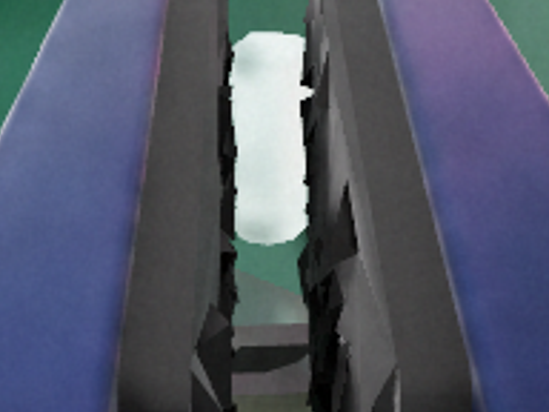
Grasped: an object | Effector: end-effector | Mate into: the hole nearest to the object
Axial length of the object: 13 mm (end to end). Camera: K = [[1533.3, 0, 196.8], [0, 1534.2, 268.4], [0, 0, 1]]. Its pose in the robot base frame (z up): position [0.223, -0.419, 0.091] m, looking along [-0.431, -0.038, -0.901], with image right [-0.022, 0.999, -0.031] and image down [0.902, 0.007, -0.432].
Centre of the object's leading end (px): [273, 238]
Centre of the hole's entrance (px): [270, 358]
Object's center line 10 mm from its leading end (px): [273, 85]
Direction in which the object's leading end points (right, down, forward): [0.02, 0.88, 0.47]
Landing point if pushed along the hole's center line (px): [273, 344]
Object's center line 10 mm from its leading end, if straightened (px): [272, 84]

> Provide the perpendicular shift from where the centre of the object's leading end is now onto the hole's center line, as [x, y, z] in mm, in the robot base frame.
[1.4, -0.2, 1.1]

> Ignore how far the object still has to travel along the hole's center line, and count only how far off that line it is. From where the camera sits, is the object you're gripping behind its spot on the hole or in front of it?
Behind

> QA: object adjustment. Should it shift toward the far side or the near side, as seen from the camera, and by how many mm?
Near side, 1.8 mm

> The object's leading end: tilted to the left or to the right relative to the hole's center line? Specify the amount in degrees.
0°

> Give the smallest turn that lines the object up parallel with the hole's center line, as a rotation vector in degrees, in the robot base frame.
[0, -1, 0]

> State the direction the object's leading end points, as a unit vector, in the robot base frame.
[0.60, 0.01, -0.80]
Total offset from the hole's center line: 1.8 mm
